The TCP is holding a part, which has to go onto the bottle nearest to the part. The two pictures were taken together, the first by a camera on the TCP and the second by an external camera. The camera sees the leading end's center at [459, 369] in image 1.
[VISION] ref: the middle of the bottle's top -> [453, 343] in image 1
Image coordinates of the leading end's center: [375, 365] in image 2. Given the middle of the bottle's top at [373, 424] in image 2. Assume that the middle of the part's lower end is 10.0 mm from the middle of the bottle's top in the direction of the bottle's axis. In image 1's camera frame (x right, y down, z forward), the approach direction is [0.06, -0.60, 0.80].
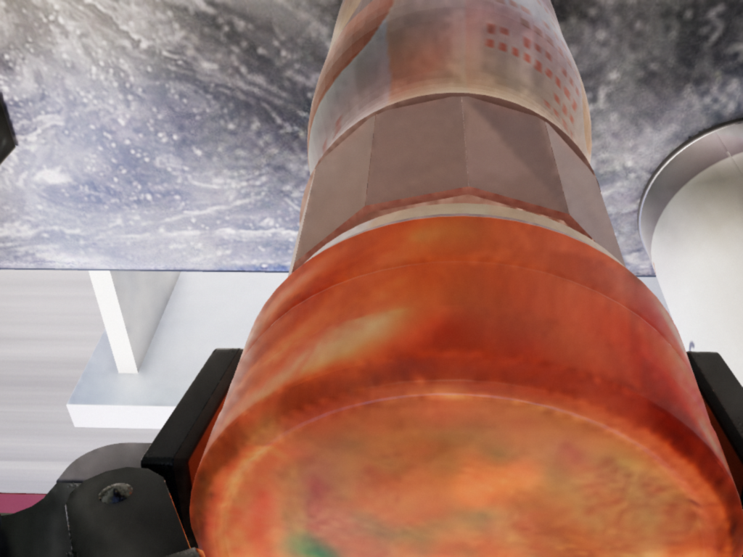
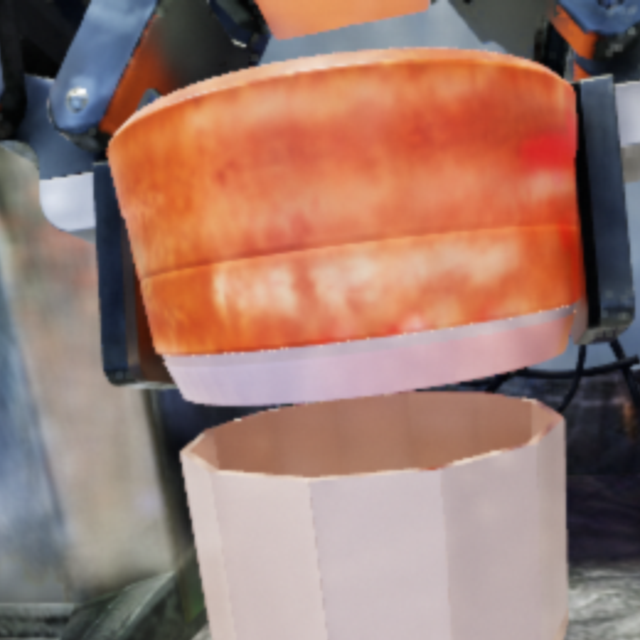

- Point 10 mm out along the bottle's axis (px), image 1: [455, 381]
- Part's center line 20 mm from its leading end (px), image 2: [359, 247]
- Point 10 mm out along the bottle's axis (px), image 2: [367, 367]
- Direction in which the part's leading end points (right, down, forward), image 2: [0.12, 0.96, 0.24]
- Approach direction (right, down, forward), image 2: [0.08, 0.97, 0.24]
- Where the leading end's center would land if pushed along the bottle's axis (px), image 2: [380, 420]
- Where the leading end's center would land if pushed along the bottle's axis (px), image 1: [457, 330]
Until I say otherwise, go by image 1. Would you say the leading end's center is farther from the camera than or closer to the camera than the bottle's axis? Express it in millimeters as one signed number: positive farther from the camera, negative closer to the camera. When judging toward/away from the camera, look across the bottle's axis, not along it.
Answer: -3
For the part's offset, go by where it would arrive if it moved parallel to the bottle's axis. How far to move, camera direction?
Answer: 3 mm away from the camera.
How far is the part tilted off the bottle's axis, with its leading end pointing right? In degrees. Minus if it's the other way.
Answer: +2
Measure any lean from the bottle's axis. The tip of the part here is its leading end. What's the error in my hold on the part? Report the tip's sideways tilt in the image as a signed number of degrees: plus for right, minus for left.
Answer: 2°
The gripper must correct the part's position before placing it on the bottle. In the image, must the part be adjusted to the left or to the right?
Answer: To the left
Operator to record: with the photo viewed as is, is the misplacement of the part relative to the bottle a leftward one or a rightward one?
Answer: Rightward
